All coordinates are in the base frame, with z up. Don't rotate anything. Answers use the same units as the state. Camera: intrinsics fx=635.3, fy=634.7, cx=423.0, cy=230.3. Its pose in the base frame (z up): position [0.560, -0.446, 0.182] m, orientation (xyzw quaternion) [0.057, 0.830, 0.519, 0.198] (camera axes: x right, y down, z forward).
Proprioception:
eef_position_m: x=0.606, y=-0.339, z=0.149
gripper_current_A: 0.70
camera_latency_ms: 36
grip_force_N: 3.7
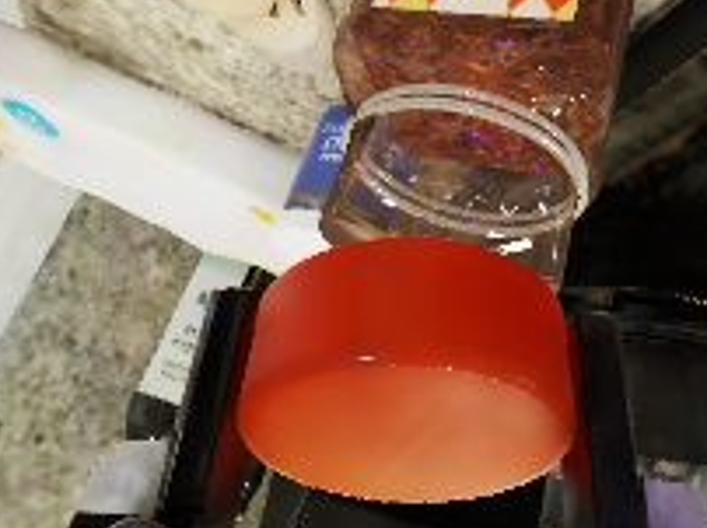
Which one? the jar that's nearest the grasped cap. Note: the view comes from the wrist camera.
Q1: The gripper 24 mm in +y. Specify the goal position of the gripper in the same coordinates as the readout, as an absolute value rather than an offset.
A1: x=0.606, y=-0.315, z=0.149
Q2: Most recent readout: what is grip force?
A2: 3.7 N
